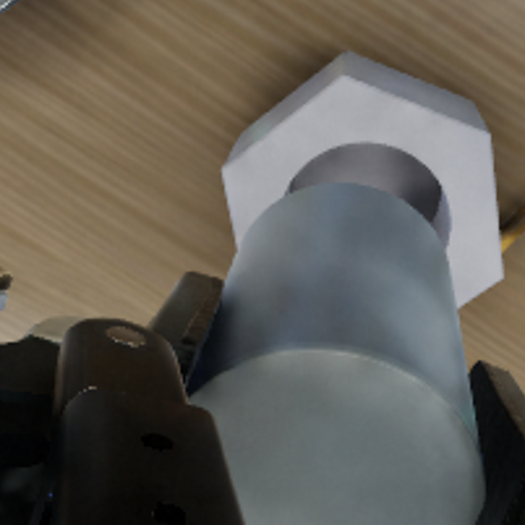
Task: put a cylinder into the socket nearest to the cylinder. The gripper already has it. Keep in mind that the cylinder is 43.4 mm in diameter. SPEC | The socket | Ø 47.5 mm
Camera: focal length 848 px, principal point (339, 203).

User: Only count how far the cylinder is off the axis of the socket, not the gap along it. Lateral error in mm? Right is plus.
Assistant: -4.8 mm
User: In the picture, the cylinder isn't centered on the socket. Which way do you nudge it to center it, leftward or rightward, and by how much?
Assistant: Rightward, 4.8 mm
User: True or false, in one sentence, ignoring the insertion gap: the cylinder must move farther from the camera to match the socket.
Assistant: True, it must move farther from the camera.
